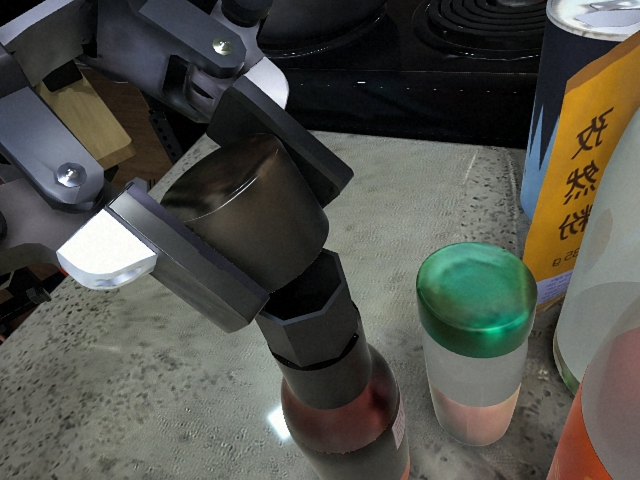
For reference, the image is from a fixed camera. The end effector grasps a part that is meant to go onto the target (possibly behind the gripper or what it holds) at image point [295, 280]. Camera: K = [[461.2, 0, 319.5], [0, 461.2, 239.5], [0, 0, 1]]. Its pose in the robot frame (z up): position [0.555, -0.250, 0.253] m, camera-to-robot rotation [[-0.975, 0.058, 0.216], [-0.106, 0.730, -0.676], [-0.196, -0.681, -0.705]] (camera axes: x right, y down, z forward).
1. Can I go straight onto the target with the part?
No. Swing the part's top 12° to the right and 13° nearer to the camera, pivoting on its leading end. Move the part 2.9 mm to the right and 2.4 mm nearer to the camera. Then slide it straight on.

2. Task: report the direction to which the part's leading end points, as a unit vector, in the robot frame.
[-0.29, 0.11, -0.95]

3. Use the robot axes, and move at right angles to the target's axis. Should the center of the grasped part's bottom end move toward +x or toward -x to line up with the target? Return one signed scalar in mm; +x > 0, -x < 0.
-3.7

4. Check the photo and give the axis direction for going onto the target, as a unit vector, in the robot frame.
[0.00, 0.00, -1.00]

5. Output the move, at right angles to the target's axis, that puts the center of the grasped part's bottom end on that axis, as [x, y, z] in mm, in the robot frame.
[-3.7, 0.9, 0.0]

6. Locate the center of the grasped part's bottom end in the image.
[271, 250]

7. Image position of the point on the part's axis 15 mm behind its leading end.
[239, 207]

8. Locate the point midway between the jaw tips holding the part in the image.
[293, 256]

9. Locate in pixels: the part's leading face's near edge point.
[281, 288]

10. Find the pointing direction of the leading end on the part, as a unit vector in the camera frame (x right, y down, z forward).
[0.46, 0.71, 0.53]

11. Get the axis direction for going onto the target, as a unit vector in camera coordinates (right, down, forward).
[0.20, 0.68, 0.71]

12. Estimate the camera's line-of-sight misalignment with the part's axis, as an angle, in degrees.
60

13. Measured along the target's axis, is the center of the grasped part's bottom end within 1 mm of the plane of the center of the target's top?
no

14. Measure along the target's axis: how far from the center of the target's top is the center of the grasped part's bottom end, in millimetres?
11.9 mm

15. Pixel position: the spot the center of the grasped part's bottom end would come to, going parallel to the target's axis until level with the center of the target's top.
[283, 278]
